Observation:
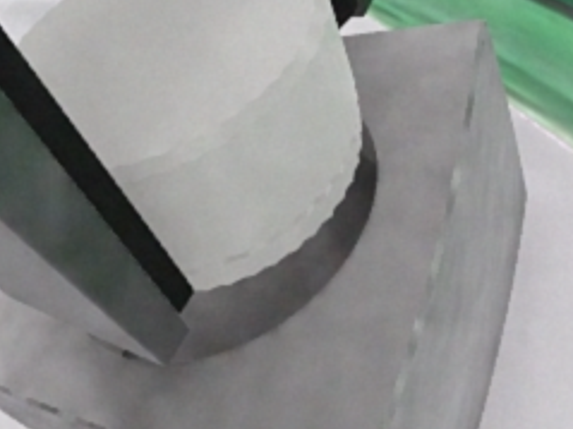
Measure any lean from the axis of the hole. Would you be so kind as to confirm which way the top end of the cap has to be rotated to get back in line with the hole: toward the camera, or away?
Away
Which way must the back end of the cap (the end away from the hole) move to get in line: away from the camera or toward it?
Away from the camera
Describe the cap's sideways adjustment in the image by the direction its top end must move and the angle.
Left, 6.0°
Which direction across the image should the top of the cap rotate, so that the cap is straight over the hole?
Left
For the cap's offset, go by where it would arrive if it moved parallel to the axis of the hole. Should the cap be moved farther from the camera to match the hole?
No
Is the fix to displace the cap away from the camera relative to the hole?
No
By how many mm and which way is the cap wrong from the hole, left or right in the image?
3 mm right
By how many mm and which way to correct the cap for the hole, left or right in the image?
3 mm left
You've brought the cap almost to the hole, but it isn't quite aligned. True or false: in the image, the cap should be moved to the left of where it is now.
True
